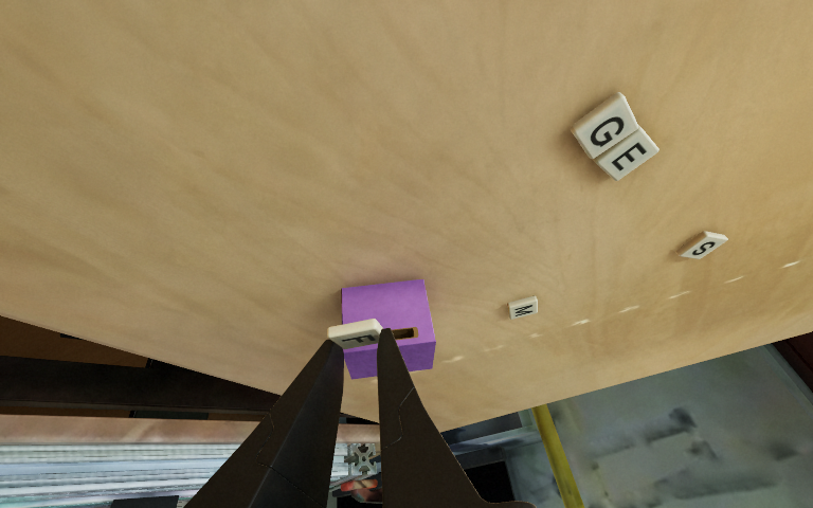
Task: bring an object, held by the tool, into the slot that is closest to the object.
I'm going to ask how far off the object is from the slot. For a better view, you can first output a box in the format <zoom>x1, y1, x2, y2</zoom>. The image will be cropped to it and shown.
<zoom>280, 270, 450, 440</zoom>
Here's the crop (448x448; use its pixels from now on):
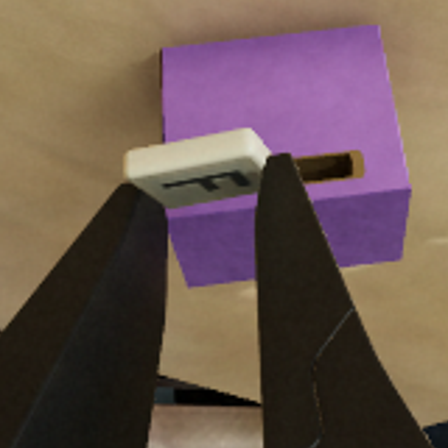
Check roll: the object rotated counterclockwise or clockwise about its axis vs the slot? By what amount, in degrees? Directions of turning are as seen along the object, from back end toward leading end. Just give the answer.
Clockwise, 0.6°
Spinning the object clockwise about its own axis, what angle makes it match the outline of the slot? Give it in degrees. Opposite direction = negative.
-0.6
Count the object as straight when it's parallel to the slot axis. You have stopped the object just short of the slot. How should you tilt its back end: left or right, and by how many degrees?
Right, 11.6°
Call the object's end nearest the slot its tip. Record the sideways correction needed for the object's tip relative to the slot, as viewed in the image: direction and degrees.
Left, 11.6°
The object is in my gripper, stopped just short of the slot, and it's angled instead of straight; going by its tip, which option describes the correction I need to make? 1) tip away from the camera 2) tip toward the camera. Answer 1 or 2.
2
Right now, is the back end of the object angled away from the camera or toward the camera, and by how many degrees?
Toward the camera, 8.5 degrees
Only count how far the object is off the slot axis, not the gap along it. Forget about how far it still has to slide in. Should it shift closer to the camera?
No
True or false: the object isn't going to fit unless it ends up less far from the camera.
False
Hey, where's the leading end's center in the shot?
[224, 187]
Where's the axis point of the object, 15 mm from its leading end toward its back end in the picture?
[194, 159]
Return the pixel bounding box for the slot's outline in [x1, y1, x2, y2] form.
[248, 153, 354, 189]
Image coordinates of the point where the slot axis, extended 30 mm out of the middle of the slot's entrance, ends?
[295, 87]
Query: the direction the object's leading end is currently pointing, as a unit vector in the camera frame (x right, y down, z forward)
[0.18, 0.47, 0.86]
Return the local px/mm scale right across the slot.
5.4
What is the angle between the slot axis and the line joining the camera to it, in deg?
26.1°
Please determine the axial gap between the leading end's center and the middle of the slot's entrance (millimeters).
26.9 mm
